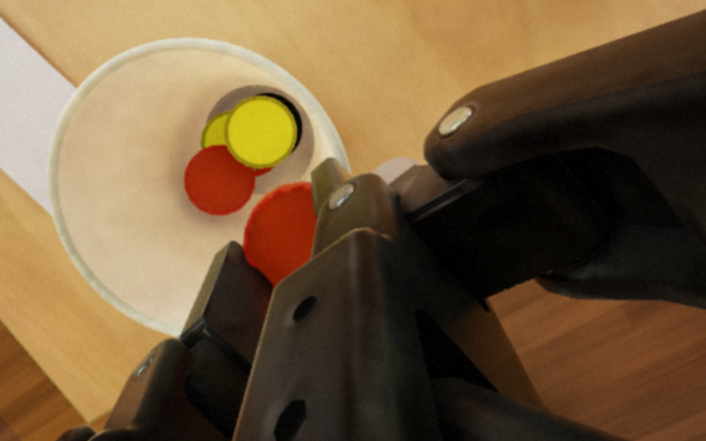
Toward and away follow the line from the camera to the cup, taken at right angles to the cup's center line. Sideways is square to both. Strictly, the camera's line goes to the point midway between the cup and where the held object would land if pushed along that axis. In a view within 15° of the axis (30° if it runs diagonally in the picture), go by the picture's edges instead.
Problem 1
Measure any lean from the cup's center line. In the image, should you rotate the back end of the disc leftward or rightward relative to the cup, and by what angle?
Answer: Leftward, 3°

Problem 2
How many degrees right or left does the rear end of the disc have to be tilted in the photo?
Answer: 3° left.

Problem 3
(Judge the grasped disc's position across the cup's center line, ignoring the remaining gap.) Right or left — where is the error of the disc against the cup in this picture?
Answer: Right

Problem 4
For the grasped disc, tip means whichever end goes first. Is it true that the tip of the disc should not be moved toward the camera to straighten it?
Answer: No

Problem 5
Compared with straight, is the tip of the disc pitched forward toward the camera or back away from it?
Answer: The tip is pitched back away from the camera.

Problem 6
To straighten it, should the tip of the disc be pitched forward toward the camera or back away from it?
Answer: The tip should be pitched forward toward the camera.
